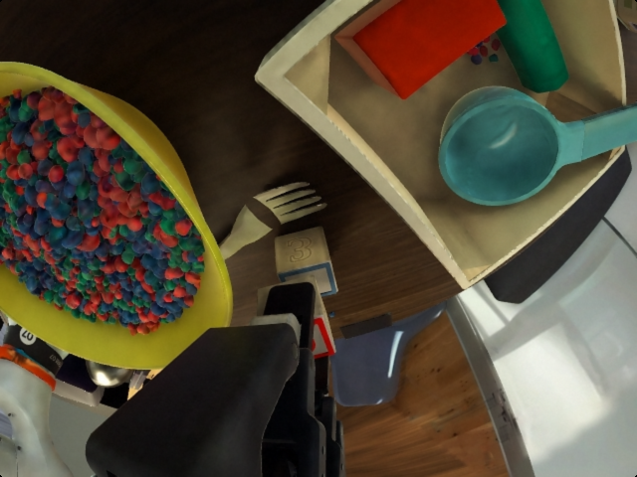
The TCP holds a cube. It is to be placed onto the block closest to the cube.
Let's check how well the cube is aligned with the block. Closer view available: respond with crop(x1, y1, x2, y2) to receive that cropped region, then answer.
crop(230, 180, 420, 370)
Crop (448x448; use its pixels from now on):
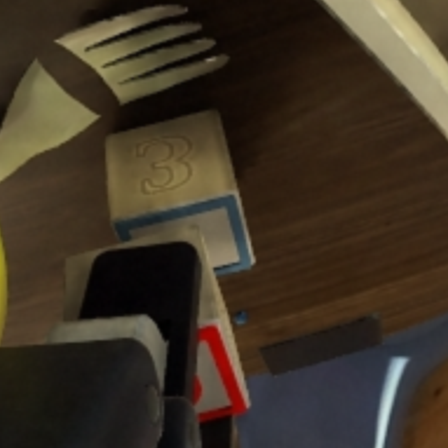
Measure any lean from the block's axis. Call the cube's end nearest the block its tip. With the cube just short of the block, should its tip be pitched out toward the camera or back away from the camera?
Out toward the camera
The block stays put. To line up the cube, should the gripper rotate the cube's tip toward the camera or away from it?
Rotate the tip 12.0° toward the camera.
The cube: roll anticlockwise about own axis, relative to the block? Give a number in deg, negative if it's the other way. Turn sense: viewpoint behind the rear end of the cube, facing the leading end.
0.5
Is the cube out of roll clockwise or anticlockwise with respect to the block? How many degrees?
anticlockwise, 0.5°
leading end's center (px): (149, 287)
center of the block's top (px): (187, 248)
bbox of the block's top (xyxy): [111, 196, 254, 292]
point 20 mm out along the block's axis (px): (198, 319)
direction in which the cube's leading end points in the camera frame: [-0.15, -0.50, 0.85]
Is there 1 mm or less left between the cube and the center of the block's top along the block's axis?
no
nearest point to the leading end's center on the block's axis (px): (192, 283)
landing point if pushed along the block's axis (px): (146, 252)
